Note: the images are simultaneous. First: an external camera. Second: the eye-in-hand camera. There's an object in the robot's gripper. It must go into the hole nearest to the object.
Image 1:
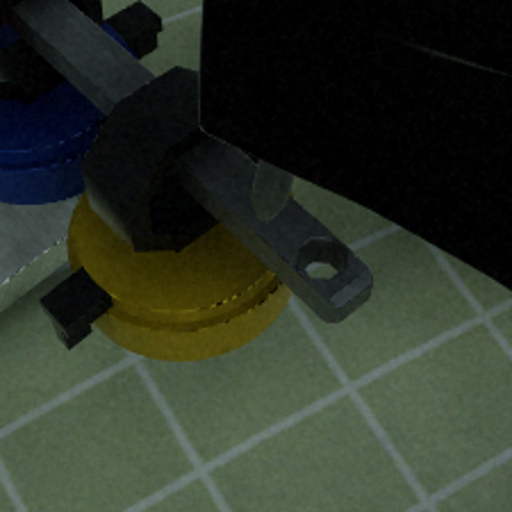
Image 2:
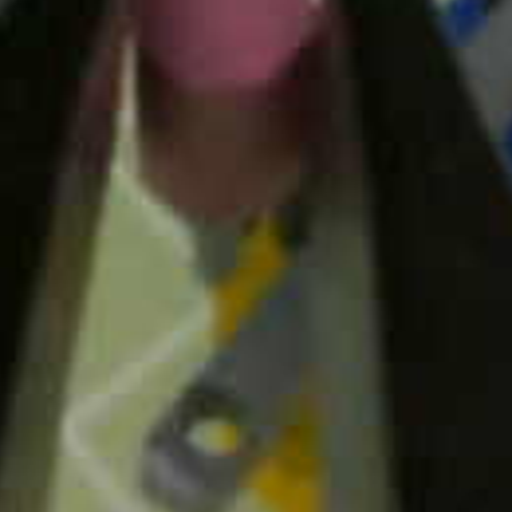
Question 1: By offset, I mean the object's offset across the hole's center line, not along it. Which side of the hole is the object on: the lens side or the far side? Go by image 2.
the far side

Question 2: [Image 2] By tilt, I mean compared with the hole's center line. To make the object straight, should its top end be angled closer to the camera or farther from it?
It should be angled farther from the camera.

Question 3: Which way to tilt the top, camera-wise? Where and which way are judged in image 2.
Away from the camera.

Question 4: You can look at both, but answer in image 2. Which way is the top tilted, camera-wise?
Toward the camera.
